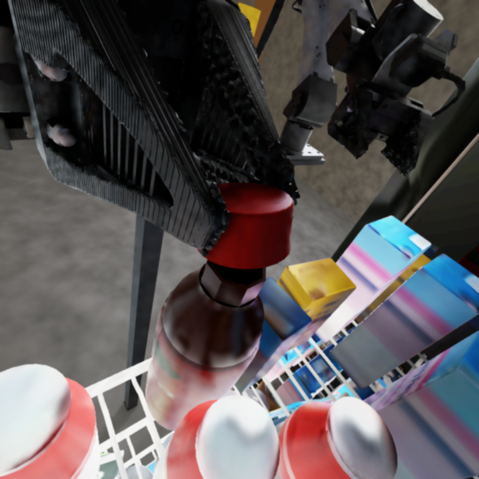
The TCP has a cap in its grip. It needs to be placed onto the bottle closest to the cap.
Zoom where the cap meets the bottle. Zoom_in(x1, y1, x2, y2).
zoom_in(150, 150, 320, 320)
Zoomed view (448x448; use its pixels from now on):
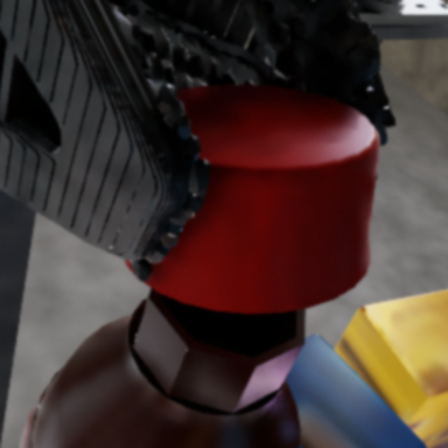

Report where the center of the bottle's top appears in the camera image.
x=232, y=298

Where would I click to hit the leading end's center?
x=246, y=241

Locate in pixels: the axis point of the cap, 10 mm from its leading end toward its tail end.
x=250, y=167

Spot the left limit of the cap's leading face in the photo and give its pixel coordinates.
x=128, y=224

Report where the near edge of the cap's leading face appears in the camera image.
x=210, y=309

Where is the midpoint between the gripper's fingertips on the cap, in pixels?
x=280, y=193

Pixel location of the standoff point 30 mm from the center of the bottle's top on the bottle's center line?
x=306, y=129

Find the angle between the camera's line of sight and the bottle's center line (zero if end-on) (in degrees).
47.2

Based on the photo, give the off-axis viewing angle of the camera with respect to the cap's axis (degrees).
60.8

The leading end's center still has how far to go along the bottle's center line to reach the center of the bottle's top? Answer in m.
0.0159 m

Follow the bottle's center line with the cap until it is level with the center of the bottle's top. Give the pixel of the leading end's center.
x=211, y=324

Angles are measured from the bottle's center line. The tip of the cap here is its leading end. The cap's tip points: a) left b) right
b

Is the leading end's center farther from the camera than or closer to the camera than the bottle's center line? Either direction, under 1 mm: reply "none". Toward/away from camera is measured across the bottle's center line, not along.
Closer

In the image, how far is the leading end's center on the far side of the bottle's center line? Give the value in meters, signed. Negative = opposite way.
-0.0067

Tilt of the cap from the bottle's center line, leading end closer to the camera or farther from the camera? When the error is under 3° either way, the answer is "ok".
Closer

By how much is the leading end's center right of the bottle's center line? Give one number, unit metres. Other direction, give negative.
-0.0014

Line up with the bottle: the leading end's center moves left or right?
Right
